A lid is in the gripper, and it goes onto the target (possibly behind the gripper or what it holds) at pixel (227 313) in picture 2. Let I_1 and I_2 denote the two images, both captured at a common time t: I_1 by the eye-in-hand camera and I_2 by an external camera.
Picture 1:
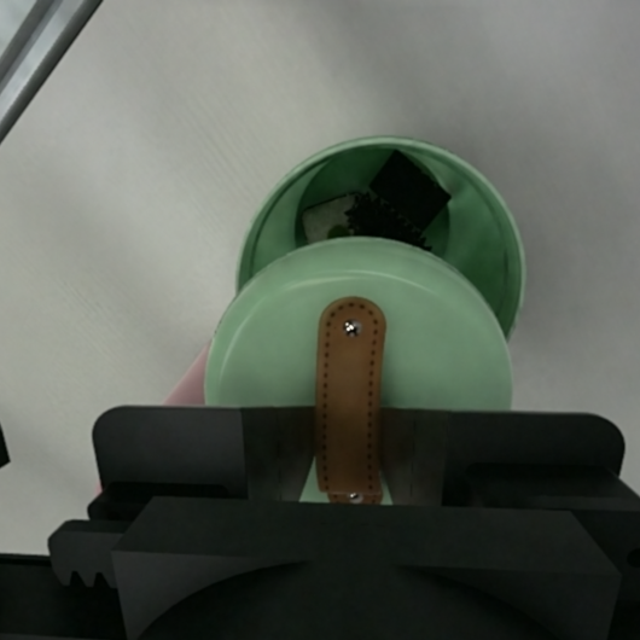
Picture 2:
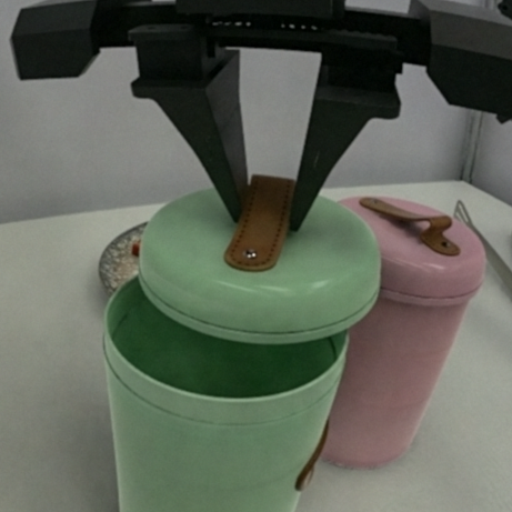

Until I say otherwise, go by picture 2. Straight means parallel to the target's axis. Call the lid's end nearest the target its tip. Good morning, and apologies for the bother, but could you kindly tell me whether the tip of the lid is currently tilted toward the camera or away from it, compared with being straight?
Away

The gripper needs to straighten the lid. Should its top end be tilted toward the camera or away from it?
away

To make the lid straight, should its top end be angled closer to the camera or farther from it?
It should be angled farther from the camera.

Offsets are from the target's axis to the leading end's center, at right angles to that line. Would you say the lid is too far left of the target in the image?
No

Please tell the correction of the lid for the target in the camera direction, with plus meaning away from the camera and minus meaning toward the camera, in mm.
-31 mm

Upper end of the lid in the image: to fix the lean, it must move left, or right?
right

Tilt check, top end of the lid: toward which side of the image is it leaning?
Left

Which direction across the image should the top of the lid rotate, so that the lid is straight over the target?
Right
